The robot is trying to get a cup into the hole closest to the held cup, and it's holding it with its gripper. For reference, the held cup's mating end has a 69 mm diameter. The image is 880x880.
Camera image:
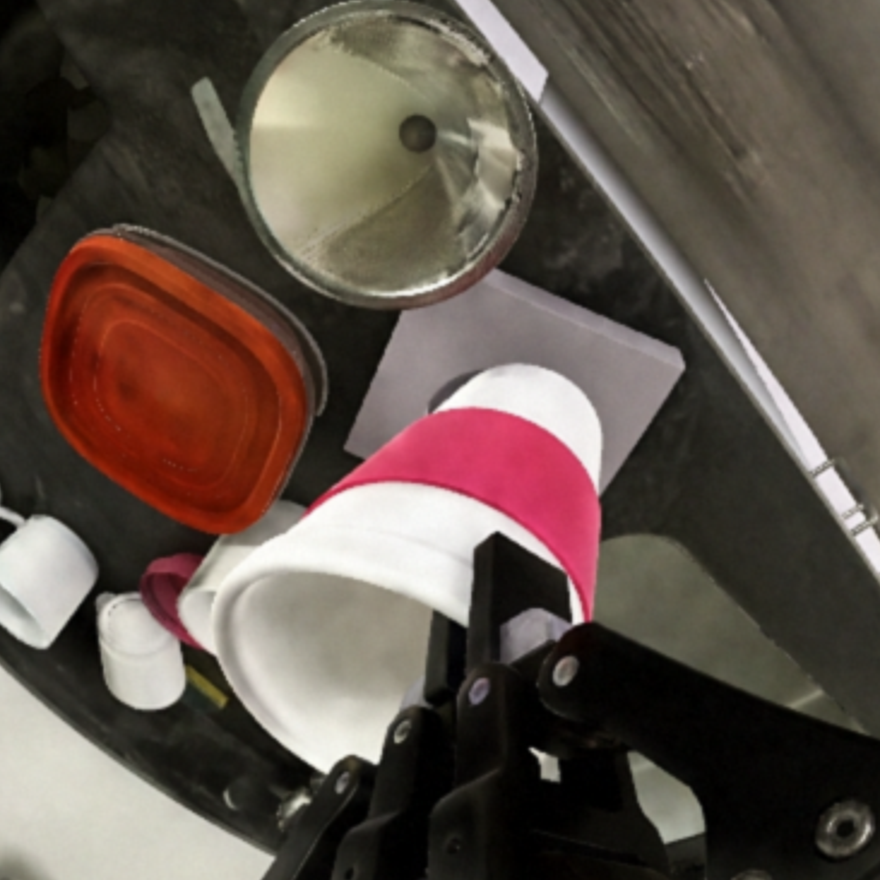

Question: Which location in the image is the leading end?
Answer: x=524, y=435

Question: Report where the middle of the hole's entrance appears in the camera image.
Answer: x=496, y=433

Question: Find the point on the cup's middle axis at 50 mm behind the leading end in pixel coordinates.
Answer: x=495, y=491

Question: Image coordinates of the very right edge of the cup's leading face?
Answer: x=600, y=449

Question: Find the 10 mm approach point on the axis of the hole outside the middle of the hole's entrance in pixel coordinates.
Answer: x=494, y=444

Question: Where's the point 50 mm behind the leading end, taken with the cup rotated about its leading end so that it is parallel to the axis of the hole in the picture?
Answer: x=516, y=509

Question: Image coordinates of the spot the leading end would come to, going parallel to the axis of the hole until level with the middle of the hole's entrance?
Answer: x=528, y=393

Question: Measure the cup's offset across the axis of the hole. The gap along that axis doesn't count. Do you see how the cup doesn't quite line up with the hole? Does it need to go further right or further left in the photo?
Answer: It needs to go further left.

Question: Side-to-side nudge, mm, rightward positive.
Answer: -12.7 mm

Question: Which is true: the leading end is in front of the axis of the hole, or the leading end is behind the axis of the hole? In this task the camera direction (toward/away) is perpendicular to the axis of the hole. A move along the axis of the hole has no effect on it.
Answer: in front

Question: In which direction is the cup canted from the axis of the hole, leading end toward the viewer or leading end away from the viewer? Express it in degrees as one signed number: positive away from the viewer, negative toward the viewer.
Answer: 8

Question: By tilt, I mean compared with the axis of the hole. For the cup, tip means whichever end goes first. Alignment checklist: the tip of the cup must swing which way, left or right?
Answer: left

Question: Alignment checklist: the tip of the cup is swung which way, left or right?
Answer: right
